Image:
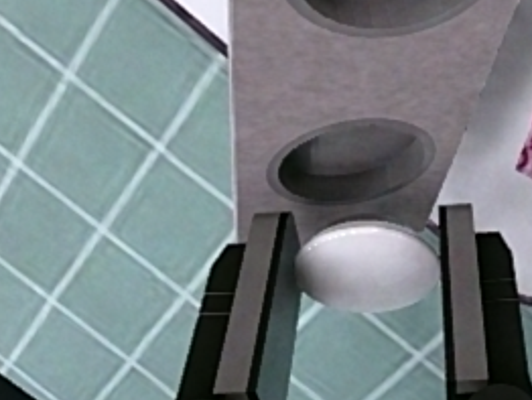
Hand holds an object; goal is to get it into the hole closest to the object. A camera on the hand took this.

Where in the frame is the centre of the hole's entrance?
[353, 165]

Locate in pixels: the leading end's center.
[369, 241]

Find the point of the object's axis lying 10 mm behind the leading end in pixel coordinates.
[367, 285]

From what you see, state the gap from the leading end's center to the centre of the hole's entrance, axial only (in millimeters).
13.2 mm

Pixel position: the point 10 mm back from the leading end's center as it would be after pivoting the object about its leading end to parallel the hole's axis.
[377, 288]

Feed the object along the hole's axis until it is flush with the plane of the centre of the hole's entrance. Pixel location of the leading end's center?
[359, 184]

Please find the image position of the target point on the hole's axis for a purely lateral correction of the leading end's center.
[363, 224]

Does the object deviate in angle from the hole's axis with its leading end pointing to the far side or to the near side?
Far side

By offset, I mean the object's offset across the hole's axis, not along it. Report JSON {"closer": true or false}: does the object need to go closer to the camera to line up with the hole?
{"closer": true}

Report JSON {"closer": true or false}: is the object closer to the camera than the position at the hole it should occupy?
{"closer": false}

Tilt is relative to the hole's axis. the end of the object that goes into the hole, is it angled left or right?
right

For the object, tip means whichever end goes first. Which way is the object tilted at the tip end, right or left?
Right
